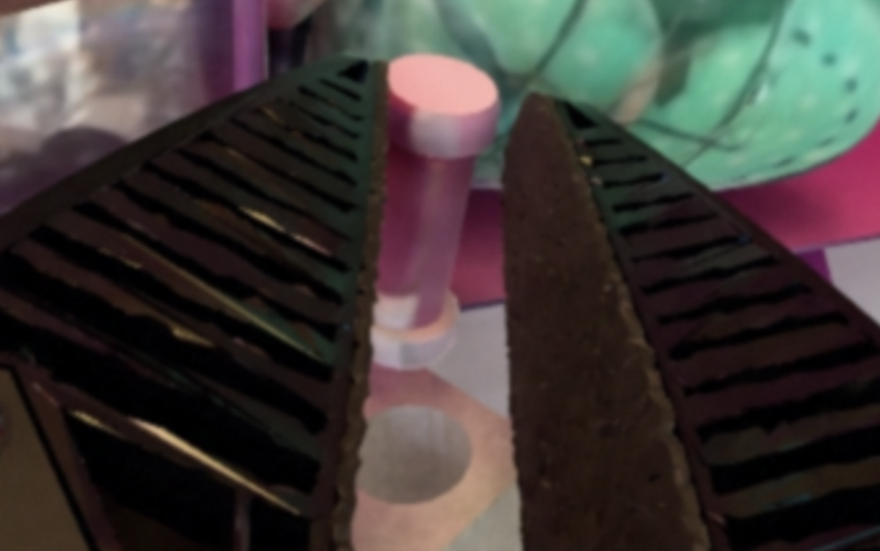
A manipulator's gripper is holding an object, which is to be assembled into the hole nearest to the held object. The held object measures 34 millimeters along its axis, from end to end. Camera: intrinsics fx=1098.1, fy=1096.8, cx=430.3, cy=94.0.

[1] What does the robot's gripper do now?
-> Tilt the object's rear end 12 degrees left, pivoting on its leading end. Shift the object 2.8 mm to the near side. Then slide it straight in.
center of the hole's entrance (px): (407, 452)
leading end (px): (399, 334)
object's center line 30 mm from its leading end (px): (448, 114)
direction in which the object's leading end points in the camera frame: [-0.18, 0.85, 0.50]
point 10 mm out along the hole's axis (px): (403, 391)
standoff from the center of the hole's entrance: 16.1 mm
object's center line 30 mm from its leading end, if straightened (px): (384, 108)
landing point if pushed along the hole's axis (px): (406, 434)
